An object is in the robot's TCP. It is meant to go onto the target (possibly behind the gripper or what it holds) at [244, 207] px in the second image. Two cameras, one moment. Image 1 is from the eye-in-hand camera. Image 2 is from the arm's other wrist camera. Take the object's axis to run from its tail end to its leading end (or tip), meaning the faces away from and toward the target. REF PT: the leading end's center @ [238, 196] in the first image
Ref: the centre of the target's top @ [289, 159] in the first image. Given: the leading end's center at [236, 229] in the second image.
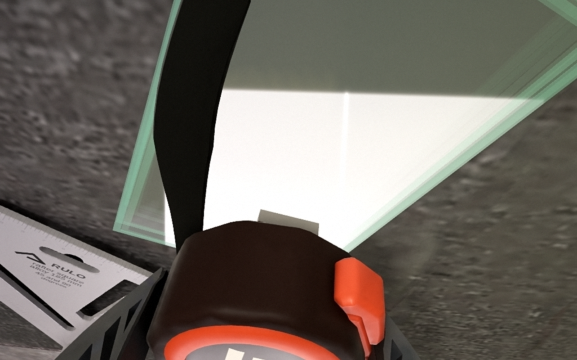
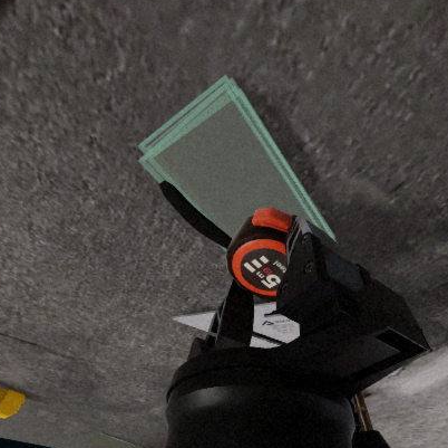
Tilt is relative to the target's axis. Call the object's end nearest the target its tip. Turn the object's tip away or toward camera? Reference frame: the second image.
toward

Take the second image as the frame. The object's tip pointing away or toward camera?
away

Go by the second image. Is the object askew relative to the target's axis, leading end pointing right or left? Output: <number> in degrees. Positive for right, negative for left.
7.0

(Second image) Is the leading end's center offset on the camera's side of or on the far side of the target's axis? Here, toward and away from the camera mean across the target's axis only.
far side

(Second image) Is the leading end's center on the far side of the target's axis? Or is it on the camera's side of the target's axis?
far side

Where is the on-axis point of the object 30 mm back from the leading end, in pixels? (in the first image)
[214, 287]

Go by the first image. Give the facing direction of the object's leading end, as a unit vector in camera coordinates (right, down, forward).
[0.10, -0.70, 0.71]

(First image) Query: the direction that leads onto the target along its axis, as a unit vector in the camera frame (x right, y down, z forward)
[0.09, -0.78, 0.62]

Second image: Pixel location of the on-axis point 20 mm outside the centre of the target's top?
[241, 220]

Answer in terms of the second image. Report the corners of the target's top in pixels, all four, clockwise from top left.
[134, 158], [226, 82], [333, 247], [254, 282]

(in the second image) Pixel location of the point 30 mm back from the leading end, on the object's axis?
[226, 251]

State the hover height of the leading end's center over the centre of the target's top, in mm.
13.3 mm

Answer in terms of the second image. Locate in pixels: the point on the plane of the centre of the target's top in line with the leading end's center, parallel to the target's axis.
[239, 220]

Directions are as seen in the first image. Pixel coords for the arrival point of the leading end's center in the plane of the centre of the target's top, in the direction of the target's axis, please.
[245, 161]

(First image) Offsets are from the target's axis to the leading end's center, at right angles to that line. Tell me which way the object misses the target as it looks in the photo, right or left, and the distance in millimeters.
Left, 13.0 millimeters

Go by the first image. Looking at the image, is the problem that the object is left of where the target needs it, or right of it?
It's left of it.
